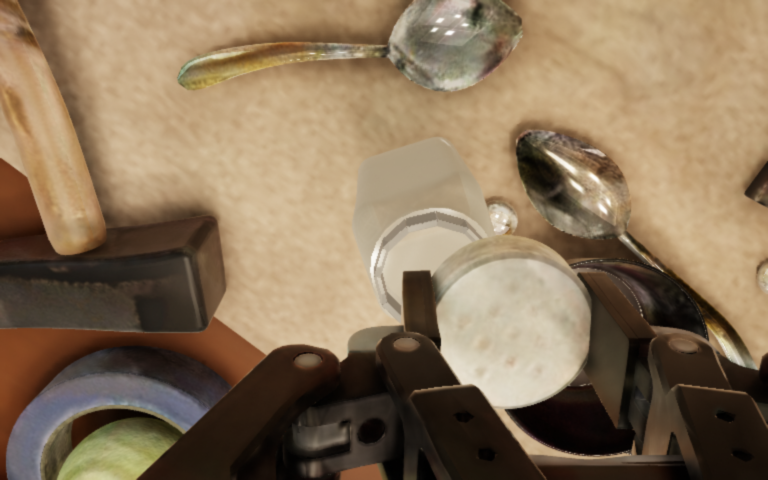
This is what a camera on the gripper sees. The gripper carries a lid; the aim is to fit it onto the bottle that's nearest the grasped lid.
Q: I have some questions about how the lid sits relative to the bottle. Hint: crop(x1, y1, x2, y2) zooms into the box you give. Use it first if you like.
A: crop(300, 110, 670, 480)
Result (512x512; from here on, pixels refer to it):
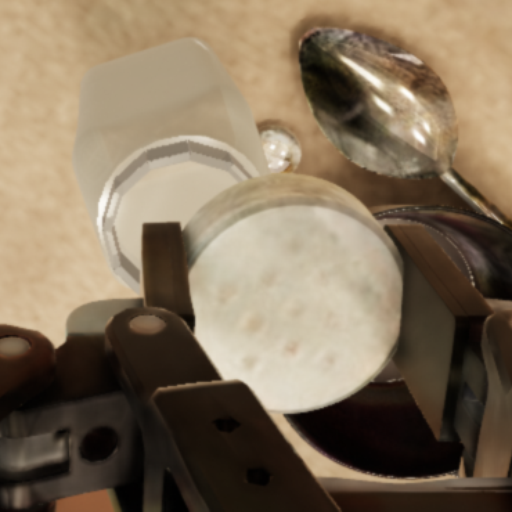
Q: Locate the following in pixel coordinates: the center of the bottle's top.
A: [186, 233]
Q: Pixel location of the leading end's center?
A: [276, 275]
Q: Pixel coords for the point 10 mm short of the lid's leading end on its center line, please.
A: [286, 297]
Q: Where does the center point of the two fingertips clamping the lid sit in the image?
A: [275, 273]
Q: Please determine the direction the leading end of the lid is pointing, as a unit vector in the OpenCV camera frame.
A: [-0.01, -0.30, 0.95]
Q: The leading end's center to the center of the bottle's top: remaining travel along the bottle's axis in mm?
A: 23.2 mm
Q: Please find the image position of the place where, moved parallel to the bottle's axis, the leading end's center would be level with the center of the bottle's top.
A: [259, 231]
